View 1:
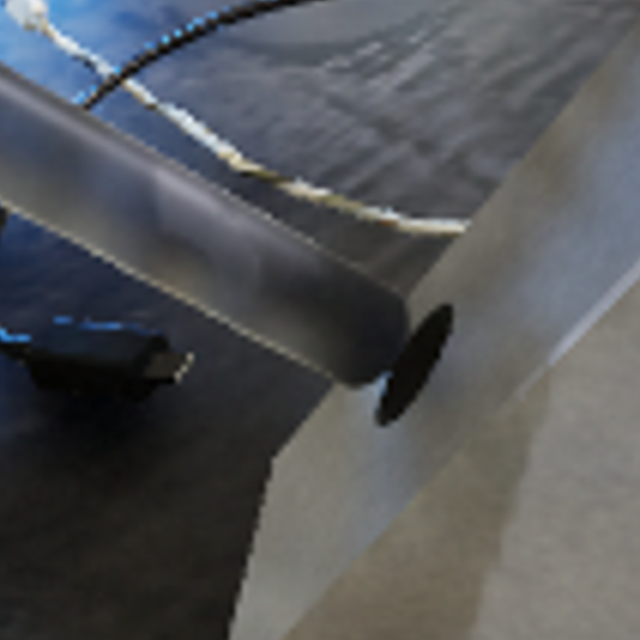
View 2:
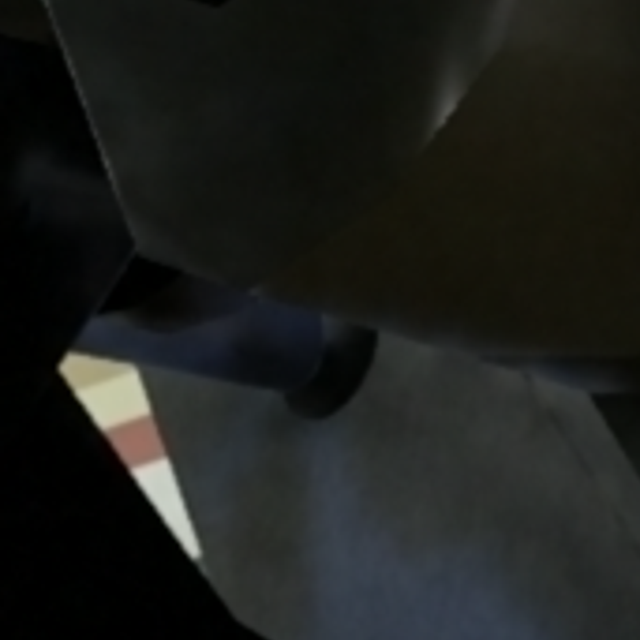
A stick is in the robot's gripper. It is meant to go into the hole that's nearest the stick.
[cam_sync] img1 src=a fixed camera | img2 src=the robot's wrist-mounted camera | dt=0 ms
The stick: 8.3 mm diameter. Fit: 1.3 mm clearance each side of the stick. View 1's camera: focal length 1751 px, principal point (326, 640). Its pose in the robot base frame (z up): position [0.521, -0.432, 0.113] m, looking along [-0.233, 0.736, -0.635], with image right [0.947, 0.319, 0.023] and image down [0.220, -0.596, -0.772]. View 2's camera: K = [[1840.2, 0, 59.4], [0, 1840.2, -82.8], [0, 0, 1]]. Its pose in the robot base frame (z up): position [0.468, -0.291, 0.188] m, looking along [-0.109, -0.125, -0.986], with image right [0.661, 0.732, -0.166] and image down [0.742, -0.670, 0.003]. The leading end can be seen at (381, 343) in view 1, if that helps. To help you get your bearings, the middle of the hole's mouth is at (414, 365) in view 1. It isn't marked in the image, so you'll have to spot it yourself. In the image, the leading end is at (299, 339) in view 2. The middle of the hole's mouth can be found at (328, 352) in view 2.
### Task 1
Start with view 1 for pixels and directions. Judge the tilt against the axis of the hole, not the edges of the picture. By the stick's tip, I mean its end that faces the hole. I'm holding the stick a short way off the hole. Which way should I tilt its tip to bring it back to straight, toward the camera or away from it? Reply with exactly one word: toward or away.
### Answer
toward
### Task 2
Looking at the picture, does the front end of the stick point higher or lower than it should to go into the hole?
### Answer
higher
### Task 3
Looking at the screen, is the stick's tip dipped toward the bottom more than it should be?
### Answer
No
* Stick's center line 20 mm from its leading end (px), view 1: (164, 223)
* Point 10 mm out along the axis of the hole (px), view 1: (305, 300)
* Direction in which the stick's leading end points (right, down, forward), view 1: [0.80, 0.35, 0.49]
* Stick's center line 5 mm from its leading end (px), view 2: (245, 329)
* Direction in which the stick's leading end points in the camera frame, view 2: [0.87, 0.26, 0.42]
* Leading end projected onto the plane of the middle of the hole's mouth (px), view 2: (329, 355)
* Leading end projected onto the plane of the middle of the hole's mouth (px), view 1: (415, 364)
